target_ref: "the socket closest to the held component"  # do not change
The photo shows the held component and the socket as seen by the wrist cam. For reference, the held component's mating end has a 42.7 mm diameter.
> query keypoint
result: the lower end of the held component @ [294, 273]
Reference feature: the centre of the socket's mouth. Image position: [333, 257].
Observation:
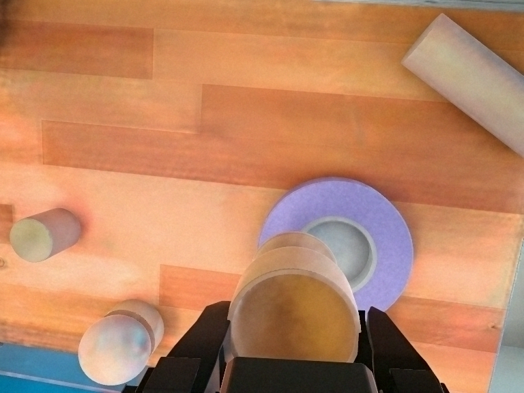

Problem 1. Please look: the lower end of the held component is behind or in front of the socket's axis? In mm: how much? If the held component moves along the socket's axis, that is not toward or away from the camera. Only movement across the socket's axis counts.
6.2 mm in front

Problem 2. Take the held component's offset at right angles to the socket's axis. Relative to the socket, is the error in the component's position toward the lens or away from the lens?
Toward the lens

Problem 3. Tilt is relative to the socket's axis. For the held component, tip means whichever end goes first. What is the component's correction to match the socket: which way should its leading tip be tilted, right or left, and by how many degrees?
Right, 2 degrees

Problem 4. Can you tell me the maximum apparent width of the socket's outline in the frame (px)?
77

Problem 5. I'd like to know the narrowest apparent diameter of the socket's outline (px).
72

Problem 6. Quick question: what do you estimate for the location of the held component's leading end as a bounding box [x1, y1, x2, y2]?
[250, 231, 338, 314]

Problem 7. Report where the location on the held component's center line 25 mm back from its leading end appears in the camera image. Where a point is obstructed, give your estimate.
[293, 295]

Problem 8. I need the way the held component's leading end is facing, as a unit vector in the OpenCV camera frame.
[0.10, -0.16, 0.98]

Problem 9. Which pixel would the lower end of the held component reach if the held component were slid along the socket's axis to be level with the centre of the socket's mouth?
[296, 248]

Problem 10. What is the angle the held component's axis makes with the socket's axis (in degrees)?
2
